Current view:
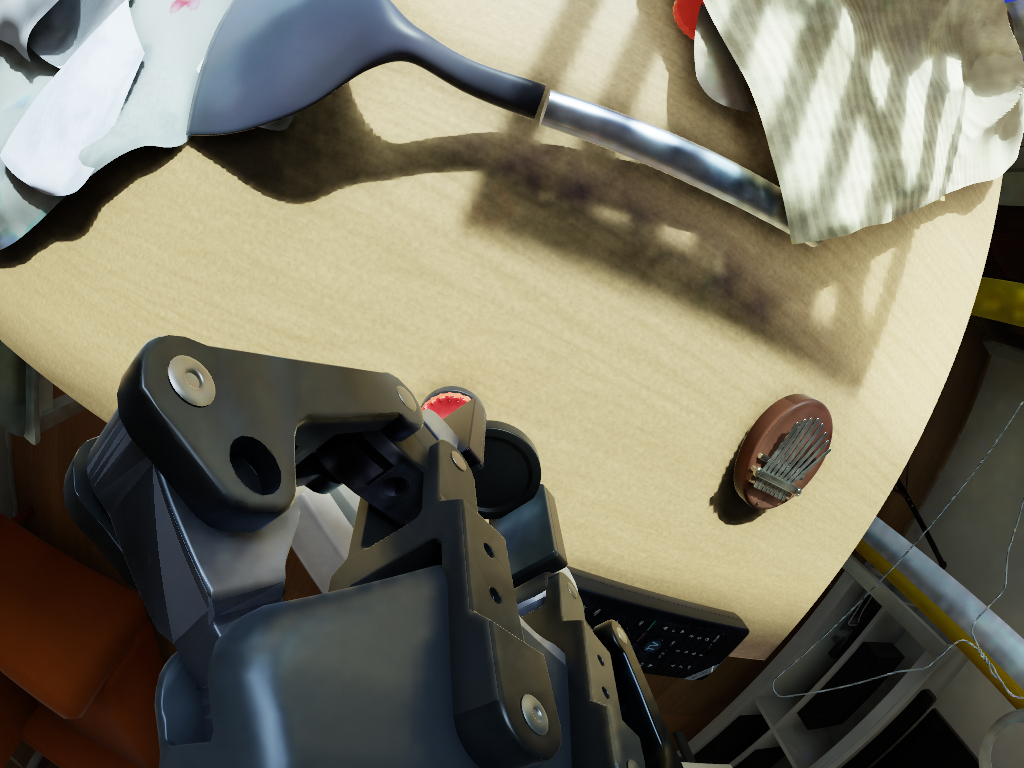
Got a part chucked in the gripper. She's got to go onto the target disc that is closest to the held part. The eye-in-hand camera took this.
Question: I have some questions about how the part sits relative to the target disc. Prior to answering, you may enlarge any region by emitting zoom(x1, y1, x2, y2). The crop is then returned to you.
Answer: zoom(380, 310, 630, 560)
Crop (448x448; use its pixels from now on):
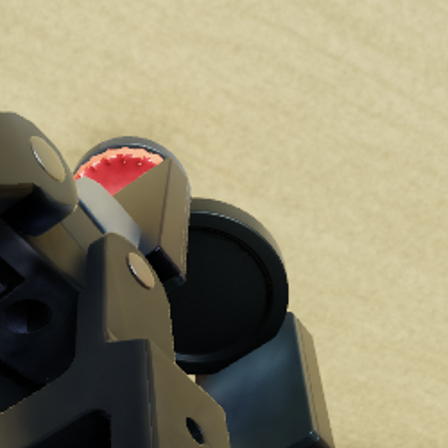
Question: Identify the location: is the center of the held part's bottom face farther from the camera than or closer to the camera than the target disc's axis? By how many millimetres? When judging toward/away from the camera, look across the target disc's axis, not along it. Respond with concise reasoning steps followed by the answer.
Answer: Leading end at (195, 280), target disc at (126, 216)
Gap along the axis ≈ 56.7 mm
Pushed straight on, it lands at (186, 177)
Its miss has a component of 40.2 px closer to the camera
Scale that way ≈ 3.85 px/mm
Offset = 40.2 / 3.85 = 10.4 mm
=> Closer, 10.4 mm
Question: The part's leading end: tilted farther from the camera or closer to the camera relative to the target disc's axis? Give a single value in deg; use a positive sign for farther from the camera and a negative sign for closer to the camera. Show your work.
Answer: Leading end at (195, 280)
10 mm back along its center line: (194, 307)
If it were straight, that would be at (198, 307)
The difference has a component of 1.0 px farther from the camera
At about 5.3 px/mm, that's 1.0 / 5.3 = 0.2 mm
Its rear end leans asin(0.2 / 10) = 1° that way, so its leading end points closer to the camera
=> -1
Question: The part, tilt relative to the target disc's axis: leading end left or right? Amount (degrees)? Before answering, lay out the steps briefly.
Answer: Leading end at (195, 280)
10 mm back along its center line: (194, 307)
If it were straight, that would be at (198, 307)
The difference has a component of 3.8 px left
At about 6.03 px/mm, that's 3.8 / 6.03 = 0.6 mm
Its rear end leans asin(0.6 / 10) = 3° that way, so its leading end points right
=> Right, 3°
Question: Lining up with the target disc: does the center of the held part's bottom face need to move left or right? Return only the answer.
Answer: Left
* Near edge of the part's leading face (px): (198, 196)
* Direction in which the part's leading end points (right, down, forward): [-0.02, -0.28, 0.96]
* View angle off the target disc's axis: 22°
